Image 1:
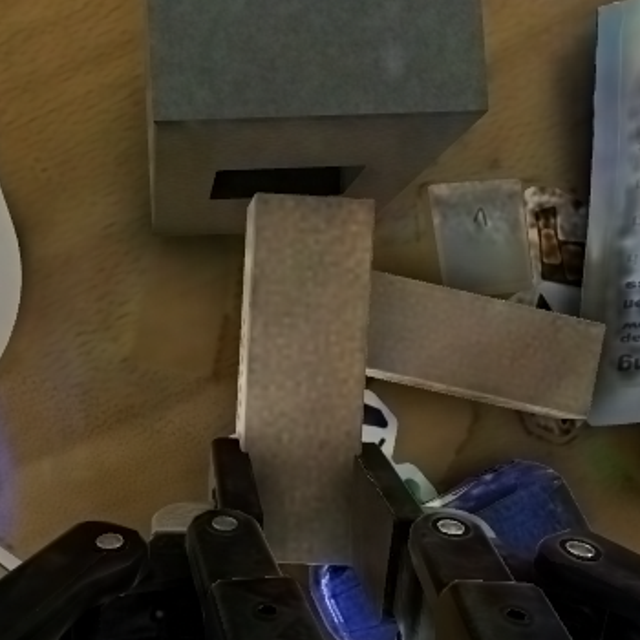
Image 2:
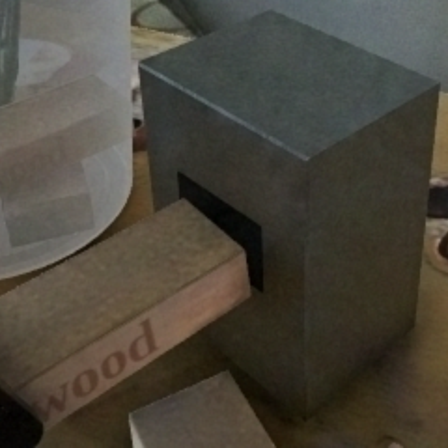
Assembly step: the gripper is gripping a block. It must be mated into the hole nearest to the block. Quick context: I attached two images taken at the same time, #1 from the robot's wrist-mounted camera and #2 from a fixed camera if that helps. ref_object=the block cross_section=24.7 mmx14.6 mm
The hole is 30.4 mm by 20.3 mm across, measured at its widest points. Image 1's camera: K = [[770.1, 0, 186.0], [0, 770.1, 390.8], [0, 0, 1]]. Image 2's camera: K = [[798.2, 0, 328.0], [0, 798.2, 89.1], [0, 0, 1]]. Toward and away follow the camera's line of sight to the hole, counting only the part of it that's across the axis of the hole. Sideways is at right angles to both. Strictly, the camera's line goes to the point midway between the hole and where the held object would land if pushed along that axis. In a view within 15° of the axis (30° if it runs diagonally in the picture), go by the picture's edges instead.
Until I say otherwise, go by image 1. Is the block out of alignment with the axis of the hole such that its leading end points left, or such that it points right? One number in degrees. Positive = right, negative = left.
+6

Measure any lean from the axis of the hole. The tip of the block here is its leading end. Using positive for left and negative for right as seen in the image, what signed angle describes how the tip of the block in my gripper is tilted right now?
-6°

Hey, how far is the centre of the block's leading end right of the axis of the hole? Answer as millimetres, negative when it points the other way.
+5.1

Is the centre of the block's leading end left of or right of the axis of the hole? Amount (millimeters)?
Right, 5.1 mm

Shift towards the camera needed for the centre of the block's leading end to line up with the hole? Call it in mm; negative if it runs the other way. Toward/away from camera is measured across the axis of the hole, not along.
-0.3

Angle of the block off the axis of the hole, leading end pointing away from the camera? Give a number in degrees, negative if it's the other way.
-3

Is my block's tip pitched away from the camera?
No.

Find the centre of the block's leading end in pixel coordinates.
(309, 202)

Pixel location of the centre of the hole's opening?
(283, 183)

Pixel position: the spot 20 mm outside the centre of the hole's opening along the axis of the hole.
(288, 276)

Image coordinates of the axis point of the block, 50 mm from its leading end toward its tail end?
(296, 437)

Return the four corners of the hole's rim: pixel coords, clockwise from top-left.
(216, 170), (367, 165), (342, 194), (208, 199)

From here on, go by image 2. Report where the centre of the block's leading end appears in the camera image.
(217, 245)

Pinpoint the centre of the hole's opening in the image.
(219, 230)

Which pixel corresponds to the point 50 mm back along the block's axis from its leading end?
(8, 369)

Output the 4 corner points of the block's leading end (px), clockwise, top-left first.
(183, 196), (246, 249), (252, 296), (192, 242)

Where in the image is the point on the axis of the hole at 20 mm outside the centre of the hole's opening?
(150, 272)

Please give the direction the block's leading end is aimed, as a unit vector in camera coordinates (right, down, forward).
[0.75, -0.38, 0.54]

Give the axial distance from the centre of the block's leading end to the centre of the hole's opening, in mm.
4.7 mm

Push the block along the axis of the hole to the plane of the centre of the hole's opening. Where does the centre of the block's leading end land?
(232, 236)

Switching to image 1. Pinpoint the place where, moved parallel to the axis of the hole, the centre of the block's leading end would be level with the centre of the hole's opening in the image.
(307, 180)
